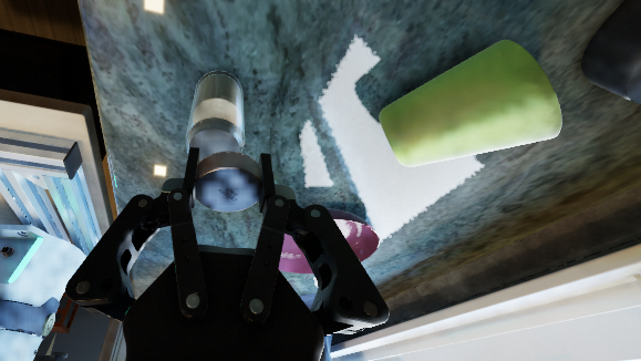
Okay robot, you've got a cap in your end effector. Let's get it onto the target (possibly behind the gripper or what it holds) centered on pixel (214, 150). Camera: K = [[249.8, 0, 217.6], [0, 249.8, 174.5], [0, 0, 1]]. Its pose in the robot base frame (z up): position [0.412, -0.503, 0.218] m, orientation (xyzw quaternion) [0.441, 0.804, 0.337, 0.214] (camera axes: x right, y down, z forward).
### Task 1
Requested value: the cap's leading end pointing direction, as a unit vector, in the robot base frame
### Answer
[0.01, 0.00, -1.00]
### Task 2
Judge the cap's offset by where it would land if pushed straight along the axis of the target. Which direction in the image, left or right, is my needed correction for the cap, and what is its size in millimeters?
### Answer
Left, 10.4 mm
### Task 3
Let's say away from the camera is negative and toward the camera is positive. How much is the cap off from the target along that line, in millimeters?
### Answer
-5.6 mm
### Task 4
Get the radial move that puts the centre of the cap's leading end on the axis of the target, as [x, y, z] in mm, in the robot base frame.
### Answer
[0.2, -11.8, 0.0]
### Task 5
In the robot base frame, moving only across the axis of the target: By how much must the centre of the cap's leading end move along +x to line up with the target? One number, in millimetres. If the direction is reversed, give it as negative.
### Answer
0.2
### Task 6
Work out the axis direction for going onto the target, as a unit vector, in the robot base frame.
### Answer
[0.00, 0.00, -1.00]
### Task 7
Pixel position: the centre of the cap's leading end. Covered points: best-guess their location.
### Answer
[227, 175]
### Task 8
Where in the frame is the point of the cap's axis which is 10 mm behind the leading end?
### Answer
[227, 187]
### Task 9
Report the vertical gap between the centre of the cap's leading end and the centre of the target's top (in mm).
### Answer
18.7
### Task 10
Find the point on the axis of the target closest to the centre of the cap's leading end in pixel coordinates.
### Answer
[212, 169]
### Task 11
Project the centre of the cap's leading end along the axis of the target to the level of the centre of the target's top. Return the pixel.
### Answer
[228, 157]
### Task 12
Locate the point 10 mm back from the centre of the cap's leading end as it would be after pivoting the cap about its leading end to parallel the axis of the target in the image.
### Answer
[227, 187]
